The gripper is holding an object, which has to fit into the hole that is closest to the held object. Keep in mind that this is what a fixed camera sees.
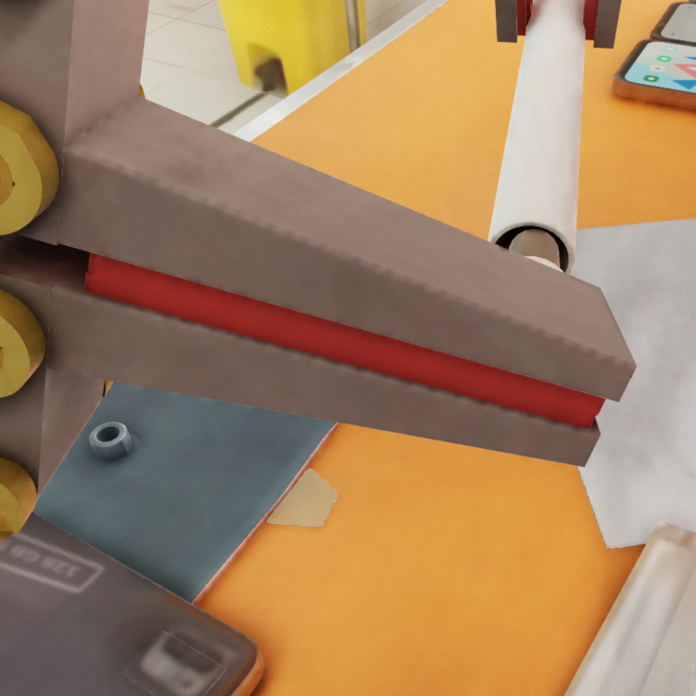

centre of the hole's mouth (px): [529, 259]
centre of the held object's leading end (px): [533, 252]
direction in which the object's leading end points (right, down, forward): [0.10, -0.55, 0.83]
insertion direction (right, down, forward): [0.11, -0.76, 0.64]
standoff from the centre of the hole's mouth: 2.6 mm
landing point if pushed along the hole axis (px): [534, 243]
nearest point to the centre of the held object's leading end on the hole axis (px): [528, 269]

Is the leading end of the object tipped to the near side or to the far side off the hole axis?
far side

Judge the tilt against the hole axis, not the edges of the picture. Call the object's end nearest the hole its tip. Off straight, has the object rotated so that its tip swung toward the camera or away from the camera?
Away from the camera

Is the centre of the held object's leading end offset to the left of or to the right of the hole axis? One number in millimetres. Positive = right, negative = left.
0.5

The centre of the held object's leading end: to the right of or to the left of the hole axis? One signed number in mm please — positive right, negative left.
0.5

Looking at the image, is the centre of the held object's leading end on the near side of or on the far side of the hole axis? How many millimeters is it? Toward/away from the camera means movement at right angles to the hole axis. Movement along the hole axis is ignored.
near side, 3.3 mm
